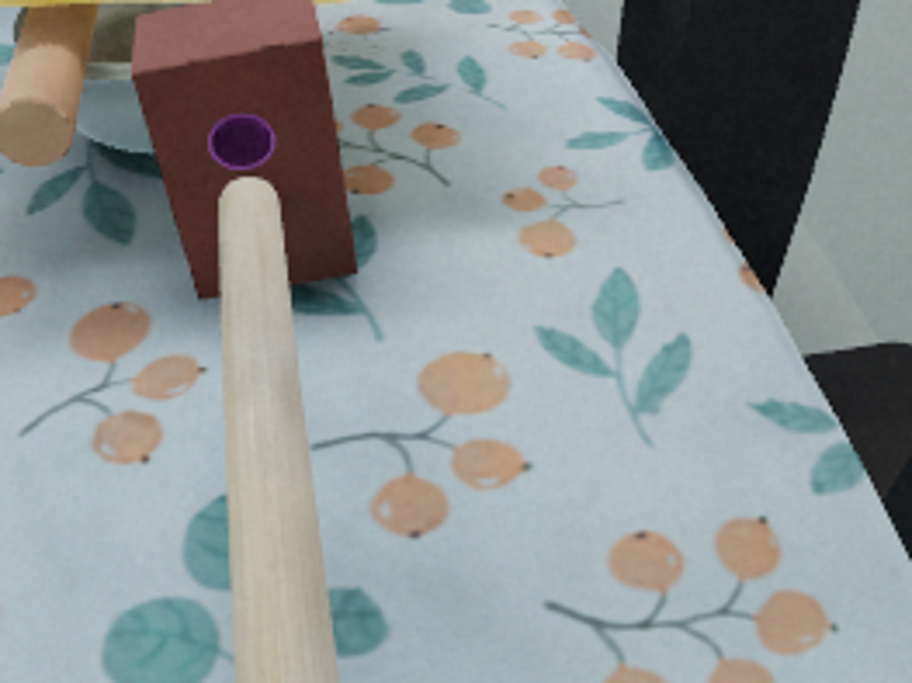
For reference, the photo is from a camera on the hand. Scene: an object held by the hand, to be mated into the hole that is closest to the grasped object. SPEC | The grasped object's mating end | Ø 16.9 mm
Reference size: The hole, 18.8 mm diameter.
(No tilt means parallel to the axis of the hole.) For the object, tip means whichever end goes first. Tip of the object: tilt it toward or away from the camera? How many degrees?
Toward, 8°
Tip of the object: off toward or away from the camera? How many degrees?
Away, 8°
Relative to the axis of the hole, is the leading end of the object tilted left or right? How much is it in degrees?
0°
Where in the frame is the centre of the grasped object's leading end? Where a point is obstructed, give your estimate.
(248, 202)
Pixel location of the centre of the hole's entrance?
(241, 142)
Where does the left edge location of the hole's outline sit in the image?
(211, 144)
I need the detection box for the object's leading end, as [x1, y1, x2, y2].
[218, 176, 278, 227]
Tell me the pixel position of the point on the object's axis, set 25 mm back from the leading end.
(252, 250)
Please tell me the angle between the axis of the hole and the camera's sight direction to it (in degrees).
34
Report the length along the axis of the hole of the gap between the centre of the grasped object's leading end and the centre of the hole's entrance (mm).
37
